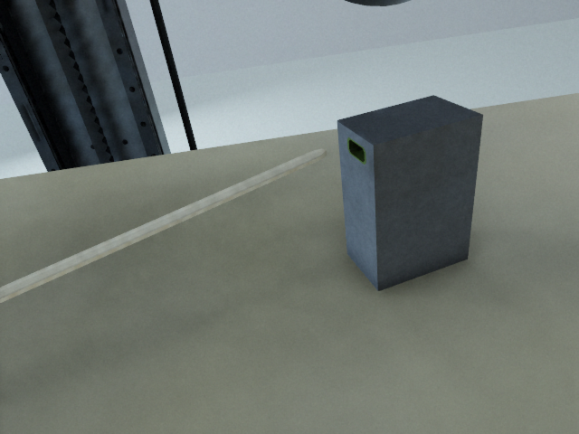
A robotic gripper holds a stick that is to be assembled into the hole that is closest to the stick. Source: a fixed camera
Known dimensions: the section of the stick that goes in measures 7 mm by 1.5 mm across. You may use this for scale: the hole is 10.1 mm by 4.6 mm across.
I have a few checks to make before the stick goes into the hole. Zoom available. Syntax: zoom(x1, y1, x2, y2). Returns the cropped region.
zoom(220, 20, 430, 230)
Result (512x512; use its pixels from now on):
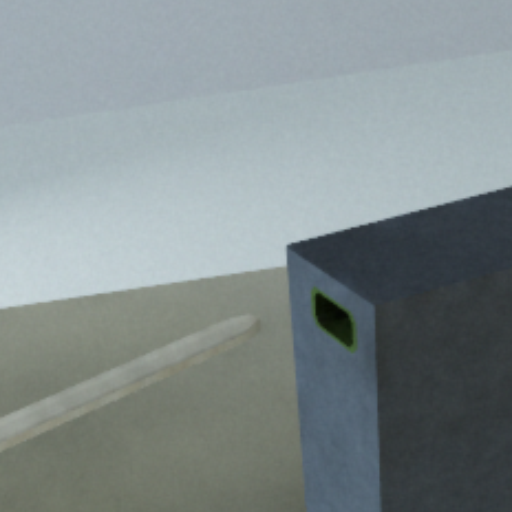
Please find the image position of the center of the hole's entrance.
(333, 319)
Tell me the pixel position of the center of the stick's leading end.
(255, 321)
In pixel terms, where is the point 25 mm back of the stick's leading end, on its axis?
(69, 403)
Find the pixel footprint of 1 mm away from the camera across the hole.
3.2
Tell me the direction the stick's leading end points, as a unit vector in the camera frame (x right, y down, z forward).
[0.86, -0.41, 0.29]
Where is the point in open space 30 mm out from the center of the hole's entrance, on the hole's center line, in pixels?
(105, 383)
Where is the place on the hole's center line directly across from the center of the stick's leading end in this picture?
(254, 341)
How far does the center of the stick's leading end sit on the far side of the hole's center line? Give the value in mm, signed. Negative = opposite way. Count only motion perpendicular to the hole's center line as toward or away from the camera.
-2.4
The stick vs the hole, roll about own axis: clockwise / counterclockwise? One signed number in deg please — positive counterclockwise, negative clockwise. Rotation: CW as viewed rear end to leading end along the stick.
+8
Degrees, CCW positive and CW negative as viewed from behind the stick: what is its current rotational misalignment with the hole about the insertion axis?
8°
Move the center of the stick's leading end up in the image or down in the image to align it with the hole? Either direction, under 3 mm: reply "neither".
neither
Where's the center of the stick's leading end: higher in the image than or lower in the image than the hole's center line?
Higher
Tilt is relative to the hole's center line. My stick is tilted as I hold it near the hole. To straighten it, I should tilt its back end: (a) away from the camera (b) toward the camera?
a
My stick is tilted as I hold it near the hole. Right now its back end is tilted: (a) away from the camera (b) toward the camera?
b
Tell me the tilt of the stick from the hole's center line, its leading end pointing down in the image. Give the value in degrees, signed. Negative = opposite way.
-8
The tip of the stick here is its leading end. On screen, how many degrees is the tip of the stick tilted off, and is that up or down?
8°, up
